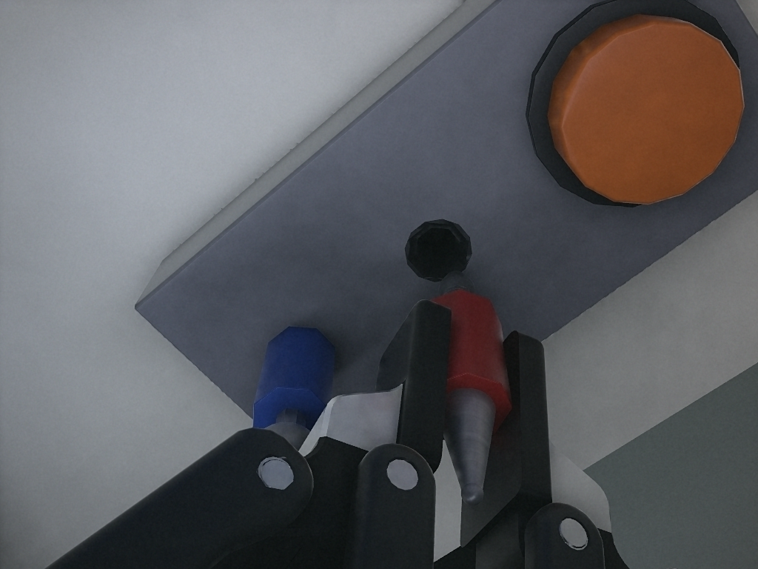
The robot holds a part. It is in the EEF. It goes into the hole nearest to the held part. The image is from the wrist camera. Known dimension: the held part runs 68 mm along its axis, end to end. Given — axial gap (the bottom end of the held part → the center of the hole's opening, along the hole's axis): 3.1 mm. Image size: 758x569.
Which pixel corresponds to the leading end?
(455, 279)
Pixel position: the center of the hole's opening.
(438, 250)
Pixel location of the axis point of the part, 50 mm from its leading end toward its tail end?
(467, 426)
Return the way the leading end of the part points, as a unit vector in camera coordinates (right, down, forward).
[0.04, -0.52, 0.86]
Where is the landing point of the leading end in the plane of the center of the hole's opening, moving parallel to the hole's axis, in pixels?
(454, 274)
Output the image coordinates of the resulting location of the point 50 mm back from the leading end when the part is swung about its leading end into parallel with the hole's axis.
(484, 395)
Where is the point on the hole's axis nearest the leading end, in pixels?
(439, 255)
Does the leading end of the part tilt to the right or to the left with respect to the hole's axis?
Right
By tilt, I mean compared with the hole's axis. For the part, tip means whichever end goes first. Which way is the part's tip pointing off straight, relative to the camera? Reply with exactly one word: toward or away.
toward
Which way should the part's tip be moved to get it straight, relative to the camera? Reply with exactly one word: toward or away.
away
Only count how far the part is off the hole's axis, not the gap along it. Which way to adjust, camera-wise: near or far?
Near.
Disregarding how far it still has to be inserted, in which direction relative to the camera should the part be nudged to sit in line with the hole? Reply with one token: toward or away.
toward
